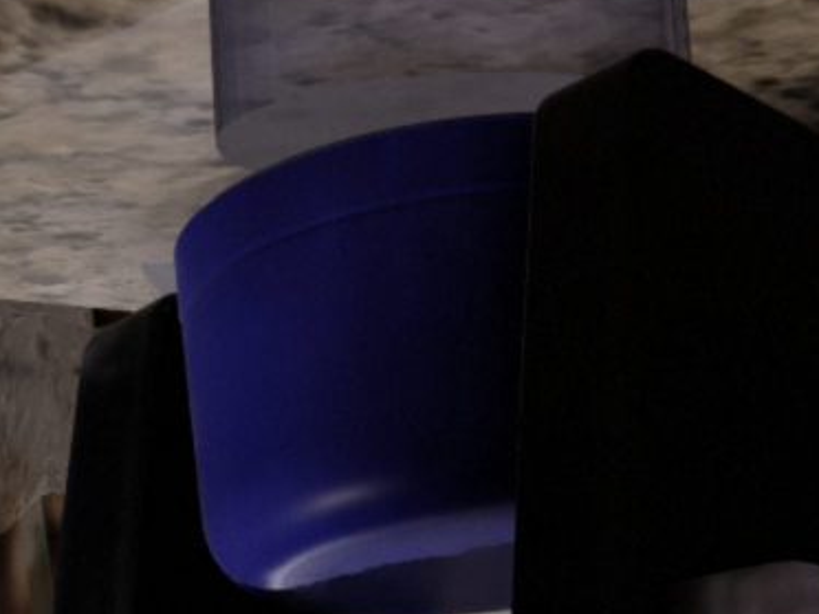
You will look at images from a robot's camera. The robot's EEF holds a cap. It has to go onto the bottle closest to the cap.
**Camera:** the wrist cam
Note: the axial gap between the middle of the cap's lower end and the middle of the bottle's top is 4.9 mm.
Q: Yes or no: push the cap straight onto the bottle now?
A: No. Swing the cap's back end 4 degrees left and 8 degrees farther from the camera, pivoting on its leading end. Then guide it straight on.
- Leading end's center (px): [465, 222]
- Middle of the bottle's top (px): [456, 135]
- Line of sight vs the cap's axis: 70 degrees
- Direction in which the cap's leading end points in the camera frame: [-0.13, -0.92, 0.37]
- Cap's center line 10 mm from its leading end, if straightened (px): [476, 409]
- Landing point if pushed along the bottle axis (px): [460, 133]
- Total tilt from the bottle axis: 9 degrees
